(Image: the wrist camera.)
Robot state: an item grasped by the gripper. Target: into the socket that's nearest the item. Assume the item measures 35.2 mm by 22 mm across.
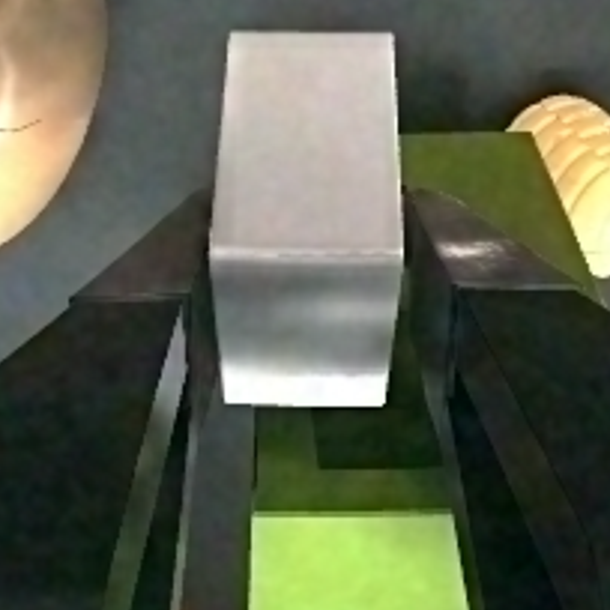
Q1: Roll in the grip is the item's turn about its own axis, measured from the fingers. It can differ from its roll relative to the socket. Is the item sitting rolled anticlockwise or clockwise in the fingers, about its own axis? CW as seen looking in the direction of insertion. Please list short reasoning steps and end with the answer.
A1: Across its leading end, its midline runs from [232, 296] to [382, 298]
Square in the fingers, that would run from [232, 298] to [382, 296]
So it's rolled about 2° clockwise
Answer: Clockwise
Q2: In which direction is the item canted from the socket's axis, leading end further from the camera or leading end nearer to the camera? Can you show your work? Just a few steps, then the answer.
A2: If it were straight, the item would be seen about 54° from end-on
It's seen about 32° from end-on
Its rear end leans 54 - 32 = 22° nearer to the camera, so its leading end points further from the camera
Answer: Further
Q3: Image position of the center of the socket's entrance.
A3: [392, 383]
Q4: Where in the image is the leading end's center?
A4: [307, 298]
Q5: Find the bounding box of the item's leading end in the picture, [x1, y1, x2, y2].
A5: [223, 197, 384, 409]
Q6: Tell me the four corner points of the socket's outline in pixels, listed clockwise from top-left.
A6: [308, 310], [456, 308], [490, 465], [313, 469]
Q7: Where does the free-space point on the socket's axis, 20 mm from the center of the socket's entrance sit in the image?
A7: [402, 275]
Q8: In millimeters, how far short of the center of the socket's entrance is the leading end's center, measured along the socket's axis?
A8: 16.4 mm
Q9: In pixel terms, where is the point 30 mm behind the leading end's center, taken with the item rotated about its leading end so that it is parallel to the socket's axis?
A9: [315, 109]
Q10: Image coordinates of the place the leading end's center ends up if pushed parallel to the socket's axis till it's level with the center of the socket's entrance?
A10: [303, 385]
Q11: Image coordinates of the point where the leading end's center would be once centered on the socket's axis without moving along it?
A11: [400, 295]
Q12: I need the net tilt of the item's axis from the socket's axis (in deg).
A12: 22°
